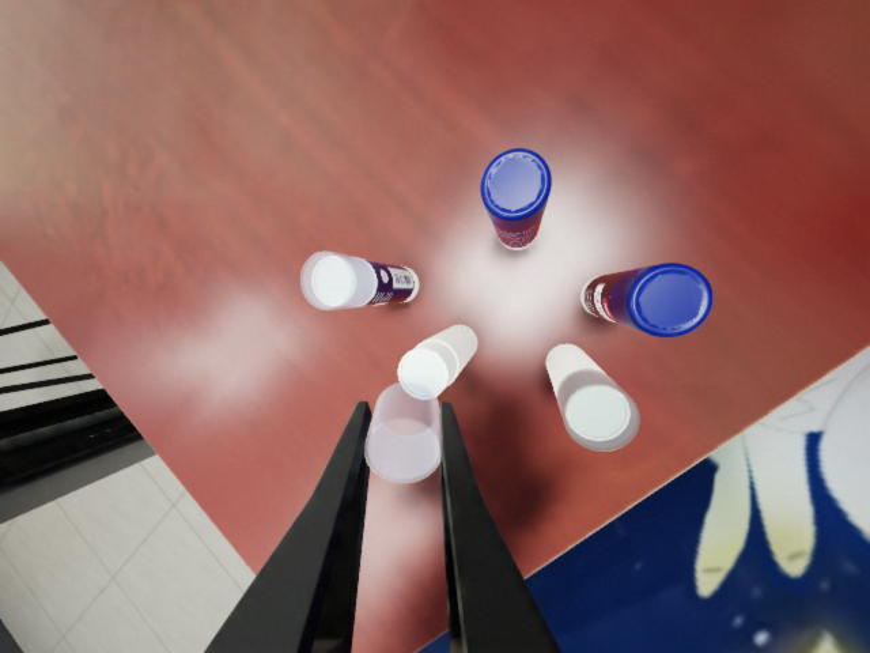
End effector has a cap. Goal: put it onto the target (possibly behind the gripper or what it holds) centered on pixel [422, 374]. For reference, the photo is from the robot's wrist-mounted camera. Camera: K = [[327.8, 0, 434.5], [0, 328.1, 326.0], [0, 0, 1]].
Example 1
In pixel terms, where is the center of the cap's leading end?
(407, 410)
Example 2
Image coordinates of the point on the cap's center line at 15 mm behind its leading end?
(405, 434)
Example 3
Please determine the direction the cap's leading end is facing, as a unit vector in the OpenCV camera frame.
[-0.02, -0.30, 0.95]
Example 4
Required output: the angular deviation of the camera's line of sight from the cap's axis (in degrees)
32
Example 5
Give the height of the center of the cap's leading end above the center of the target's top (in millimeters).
14
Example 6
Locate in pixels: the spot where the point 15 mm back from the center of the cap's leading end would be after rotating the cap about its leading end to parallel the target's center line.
(393, 425)
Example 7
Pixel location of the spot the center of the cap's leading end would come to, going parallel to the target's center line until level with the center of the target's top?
(418, 399)
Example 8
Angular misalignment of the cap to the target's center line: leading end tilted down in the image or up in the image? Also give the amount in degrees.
11 degrees up
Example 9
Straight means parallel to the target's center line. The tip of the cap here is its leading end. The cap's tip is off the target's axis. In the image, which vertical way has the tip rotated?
Up
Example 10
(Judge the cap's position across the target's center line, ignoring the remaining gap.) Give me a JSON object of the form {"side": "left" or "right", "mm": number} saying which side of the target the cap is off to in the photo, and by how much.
{"side": "left", "mm": 2}
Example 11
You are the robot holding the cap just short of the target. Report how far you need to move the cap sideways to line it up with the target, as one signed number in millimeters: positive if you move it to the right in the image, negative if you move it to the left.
+2 mm
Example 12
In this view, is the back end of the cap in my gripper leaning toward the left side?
No
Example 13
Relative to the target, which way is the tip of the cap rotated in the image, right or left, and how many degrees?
Left, 16 degrees
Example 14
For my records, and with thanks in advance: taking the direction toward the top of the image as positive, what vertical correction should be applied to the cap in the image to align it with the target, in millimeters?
+11 mm
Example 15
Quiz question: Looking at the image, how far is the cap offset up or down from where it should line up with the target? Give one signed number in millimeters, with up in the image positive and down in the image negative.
-11 mm
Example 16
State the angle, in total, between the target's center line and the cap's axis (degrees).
20
